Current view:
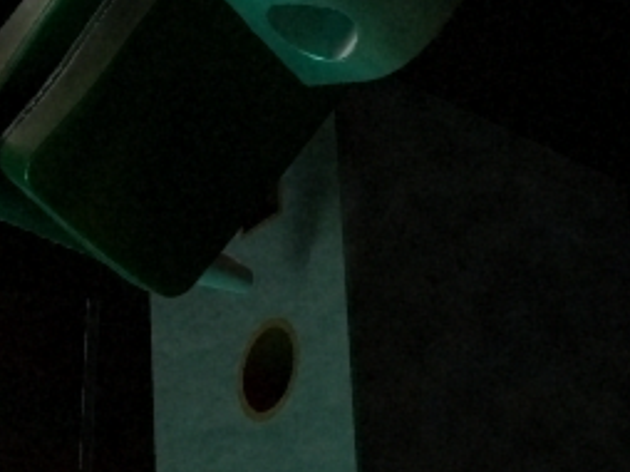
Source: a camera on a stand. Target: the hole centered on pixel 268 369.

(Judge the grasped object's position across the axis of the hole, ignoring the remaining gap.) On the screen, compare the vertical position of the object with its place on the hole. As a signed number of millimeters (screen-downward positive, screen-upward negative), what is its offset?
-6.9 mm
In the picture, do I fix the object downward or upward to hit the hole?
Fix it downward in the picture.
